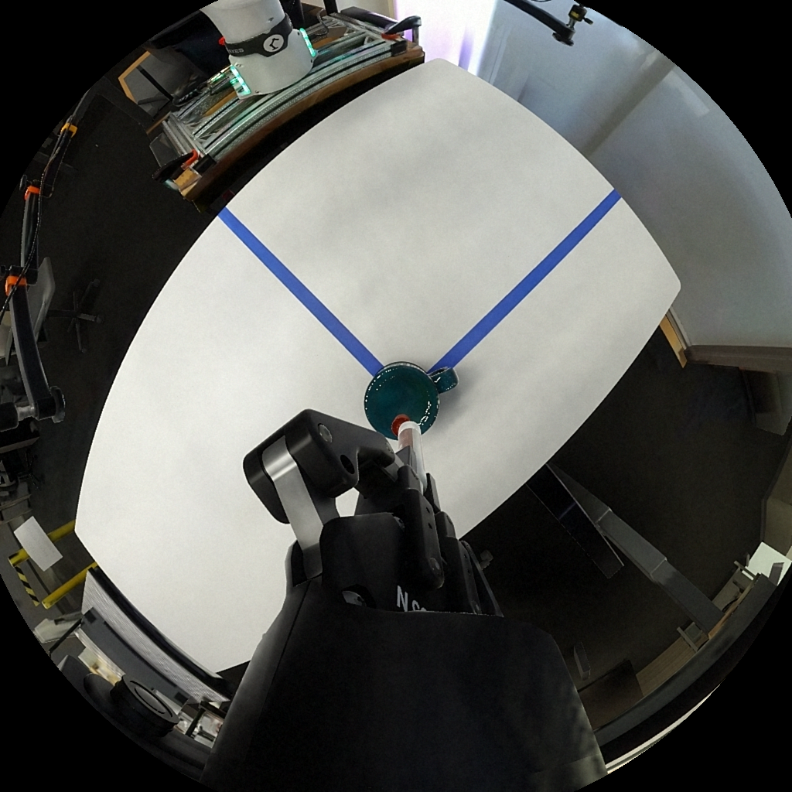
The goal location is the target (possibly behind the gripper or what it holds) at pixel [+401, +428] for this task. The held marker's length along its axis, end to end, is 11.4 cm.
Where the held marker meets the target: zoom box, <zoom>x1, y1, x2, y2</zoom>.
<zoom>350, 380, 450, 480</zoom>
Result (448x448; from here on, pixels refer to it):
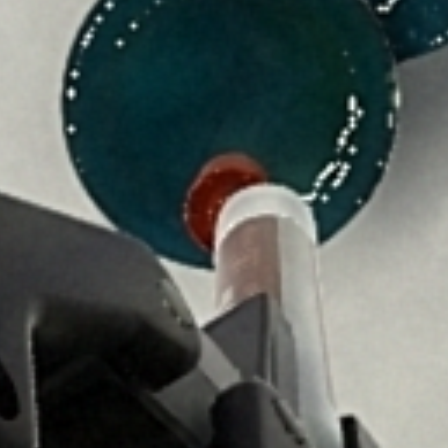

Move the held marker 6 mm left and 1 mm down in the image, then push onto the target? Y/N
No. Tilt the held marker's back end 4° up in the image, pivoting on its leading end. Then make that move, and slide it straight on.
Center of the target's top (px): [231, 219]
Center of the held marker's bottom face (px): [265, 230]
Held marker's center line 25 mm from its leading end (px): [267, 278]
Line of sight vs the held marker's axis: 19°
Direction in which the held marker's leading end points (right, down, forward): [0.03, -0.21, 0.98]

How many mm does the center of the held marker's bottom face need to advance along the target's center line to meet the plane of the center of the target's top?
Hard to tell from nearly end-on: about 0 to 24 mm. A side view would settle it.
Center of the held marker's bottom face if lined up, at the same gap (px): [230, 235]
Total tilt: 4°
